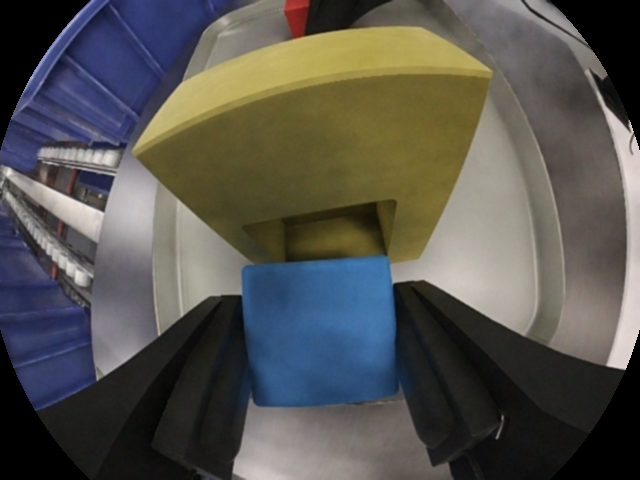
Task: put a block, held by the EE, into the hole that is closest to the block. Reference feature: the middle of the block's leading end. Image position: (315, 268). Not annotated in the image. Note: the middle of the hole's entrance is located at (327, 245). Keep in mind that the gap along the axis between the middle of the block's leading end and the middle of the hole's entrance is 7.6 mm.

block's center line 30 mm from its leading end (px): (322, 362)
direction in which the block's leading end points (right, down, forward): [-0.08, -0.97, 0.24]
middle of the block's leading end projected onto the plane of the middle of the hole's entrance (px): (313, 246)
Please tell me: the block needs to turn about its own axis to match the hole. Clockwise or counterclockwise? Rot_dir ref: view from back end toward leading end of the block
counterclockwise
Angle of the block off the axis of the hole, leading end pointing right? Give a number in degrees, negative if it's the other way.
0
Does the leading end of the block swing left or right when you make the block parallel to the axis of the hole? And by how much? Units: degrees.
0°
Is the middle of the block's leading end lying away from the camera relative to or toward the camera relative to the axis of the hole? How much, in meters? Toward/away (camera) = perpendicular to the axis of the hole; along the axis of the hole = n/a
away, 0.0002 m
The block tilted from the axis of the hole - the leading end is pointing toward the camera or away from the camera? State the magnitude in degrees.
toward, 13°
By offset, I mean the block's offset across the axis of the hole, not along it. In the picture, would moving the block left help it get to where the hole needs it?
No
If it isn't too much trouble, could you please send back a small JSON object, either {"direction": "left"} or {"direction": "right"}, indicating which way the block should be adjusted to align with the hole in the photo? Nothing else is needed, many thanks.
{"direction": "right"}
